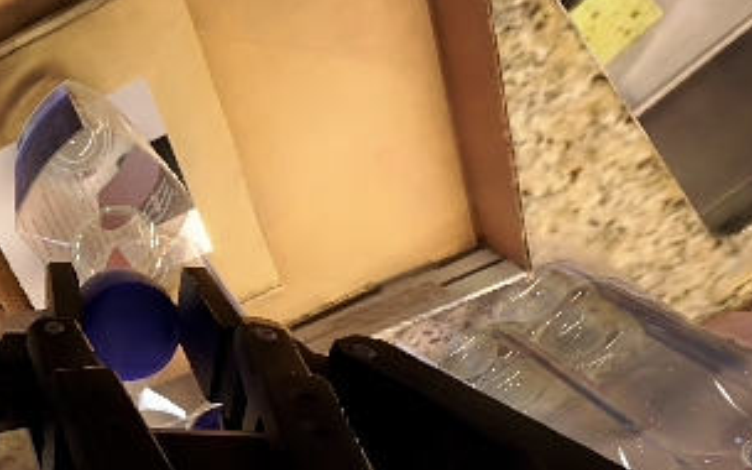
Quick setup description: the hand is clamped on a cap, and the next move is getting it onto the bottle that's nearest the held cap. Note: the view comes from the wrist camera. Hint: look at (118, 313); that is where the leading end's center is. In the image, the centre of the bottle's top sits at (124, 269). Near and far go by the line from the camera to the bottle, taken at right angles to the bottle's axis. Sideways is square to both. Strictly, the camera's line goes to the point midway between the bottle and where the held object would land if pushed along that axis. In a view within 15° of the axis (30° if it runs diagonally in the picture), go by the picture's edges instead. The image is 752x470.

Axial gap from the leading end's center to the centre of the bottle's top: 19.5 mm
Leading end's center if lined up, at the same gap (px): (135, 298)
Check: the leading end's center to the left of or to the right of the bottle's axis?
Left
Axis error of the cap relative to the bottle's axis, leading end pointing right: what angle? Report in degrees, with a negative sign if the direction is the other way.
-5
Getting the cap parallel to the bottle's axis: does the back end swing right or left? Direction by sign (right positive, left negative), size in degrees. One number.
-5
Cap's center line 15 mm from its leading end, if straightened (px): (126, 340)
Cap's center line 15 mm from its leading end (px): (126, 326)
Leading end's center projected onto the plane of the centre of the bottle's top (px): (108, 283)
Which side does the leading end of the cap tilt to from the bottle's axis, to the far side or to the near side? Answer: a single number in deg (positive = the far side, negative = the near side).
16
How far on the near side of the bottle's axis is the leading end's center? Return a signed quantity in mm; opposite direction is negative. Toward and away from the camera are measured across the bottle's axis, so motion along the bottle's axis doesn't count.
-3.2
